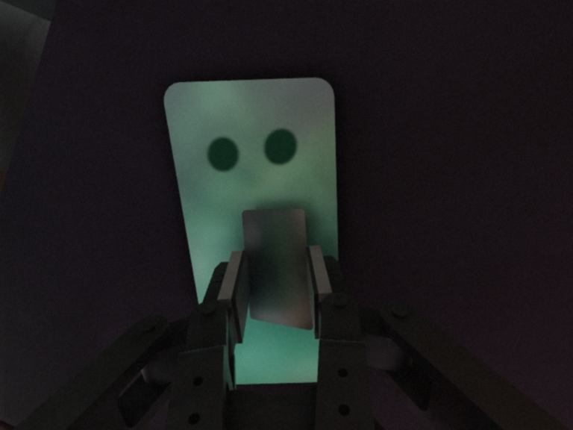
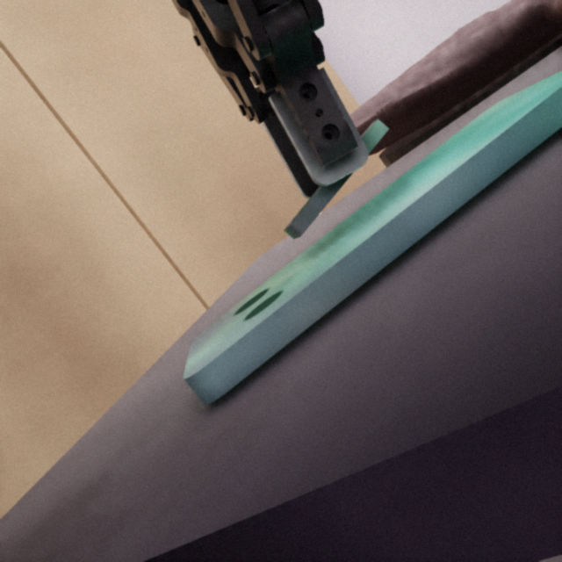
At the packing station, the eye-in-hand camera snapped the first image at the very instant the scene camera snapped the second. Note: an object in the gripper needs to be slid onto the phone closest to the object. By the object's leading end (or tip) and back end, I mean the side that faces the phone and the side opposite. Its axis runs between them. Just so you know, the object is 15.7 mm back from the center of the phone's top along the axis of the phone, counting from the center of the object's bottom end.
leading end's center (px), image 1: (278, 268)
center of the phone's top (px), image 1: (263, 252)
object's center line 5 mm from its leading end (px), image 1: (277, 270)
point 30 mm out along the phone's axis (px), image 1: (254, 279)
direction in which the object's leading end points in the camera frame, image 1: [0.01, -0.05, 1.00]
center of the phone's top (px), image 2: (369, 214)
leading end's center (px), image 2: (343, 180)
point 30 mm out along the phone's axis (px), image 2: (323, 150)
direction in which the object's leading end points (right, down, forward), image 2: [0.77, 0.64, 0.08]
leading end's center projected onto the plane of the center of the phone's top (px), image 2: (367, 213)
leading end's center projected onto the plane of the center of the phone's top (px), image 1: (280, 255)

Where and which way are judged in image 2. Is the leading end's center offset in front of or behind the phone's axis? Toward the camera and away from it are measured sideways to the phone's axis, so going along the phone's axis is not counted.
behind

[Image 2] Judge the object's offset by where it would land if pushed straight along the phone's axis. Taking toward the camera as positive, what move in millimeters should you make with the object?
9.7 mm

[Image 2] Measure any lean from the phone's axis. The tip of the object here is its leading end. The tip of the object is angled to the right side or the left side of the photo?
It is angled to the right side.

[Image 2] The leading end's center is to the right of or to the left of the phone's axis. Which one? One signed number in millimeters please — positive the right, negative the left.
-0.4

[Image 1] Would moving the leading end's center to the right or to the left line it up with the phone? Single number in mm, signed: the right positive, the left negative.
-9.7

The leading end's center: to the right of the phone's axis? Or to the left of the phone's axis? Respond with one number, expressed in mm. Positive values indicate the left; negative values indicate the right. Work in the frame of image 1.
-9.7
